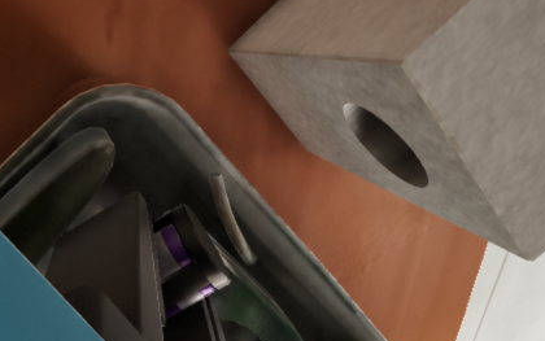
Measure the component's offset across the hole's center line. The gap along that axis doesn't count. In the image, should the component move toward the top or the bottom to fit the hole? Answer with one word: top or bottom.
bottom
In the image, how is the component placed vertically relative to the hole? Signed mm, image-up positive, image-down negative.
+10.3 mm
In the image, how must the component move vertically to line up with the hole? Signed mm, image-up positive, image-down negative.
-10.3 mm
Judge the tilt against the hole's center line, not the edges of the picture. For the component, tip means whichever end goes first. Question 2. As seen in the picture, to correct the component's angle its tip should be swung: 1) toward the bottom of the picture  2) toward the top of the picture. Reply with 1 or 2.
2
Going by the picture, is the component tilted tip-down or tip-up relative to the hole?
tip-down
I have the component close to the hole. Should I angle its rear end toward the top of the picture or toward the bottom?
Bottom
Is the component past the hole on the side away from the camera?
Yes
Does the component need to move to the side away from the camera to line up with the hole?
No
